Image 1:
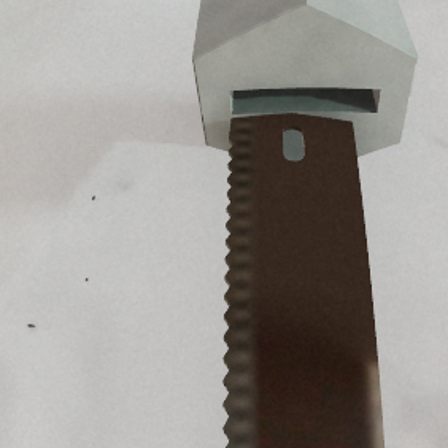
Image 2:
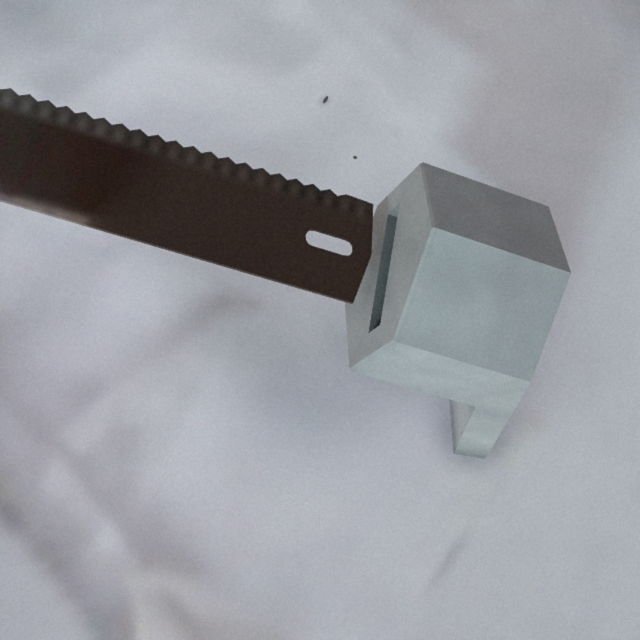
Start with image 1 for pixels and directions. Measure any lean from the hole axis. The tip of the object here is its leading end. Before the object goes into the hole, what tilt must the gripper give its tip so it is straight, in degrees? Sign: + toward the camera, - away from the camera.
-3°
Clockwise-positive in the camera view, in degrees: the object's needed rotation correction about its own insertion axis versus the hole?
-4°
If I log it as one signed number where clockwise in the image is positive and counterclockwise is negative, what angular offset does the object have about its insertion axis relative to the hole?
4°
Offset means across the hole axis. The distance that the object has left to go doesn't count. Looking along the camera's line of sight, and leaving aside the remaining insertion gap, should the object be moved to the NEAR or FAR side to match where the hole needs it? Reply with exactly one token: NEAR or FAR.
NEAR
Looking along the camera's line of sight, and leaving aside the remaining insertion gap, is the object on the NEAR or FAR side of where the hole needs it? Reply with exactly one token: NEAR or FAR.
FAR
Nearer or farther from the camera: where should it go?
nearer
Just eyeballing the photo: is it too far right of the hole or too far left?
It's too far left.
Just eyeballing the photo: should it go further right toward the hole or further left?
It should go further right.
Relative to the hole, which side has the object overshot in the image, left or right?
Left
